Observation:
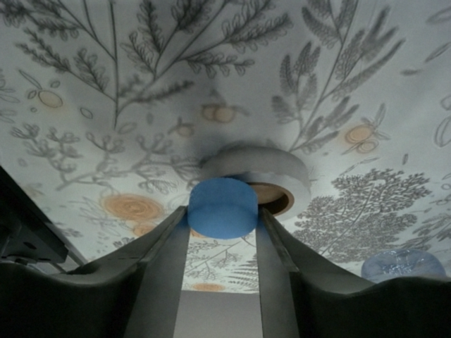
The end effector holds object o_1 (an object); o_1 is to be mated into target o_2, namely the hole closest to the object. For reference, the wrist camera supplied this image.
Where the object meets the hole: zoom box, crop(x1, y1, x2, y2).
crop(90, 90, 310, 310)
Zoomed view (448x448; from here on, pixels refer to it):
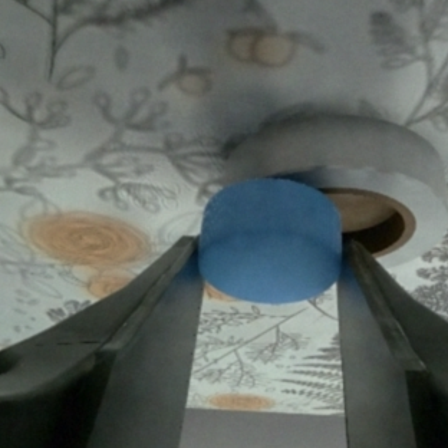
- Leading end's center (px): (271, 220)
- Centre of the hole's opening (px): (333, 229)
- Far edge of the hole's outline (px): (331, 259)
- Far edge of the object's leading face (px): (273, 257)
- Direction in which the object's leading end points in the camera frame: [0.04, -0.76, 0.65]
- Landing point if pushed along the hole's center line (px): (272, 205)
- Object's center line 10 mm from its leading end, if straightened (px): (270, 259)

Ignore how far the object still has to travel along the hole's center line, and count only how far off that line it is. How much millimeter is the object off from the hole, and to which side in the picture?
15.2 mm to the left

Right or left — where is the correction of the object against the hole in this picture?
Right

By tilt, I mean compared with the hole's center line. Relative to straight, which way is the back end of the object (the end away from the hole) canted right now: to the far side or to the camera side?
Camera side

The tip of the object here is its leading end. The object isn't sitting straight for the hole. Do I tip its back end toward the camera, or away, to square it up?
Away

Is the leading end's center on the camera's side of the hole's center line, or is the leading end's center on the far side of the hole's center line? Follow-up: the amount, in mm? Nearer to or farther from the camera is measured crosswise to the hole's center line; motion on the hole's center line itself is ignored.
12.1 mm to the camera's side

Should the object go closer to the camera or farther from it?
Farther
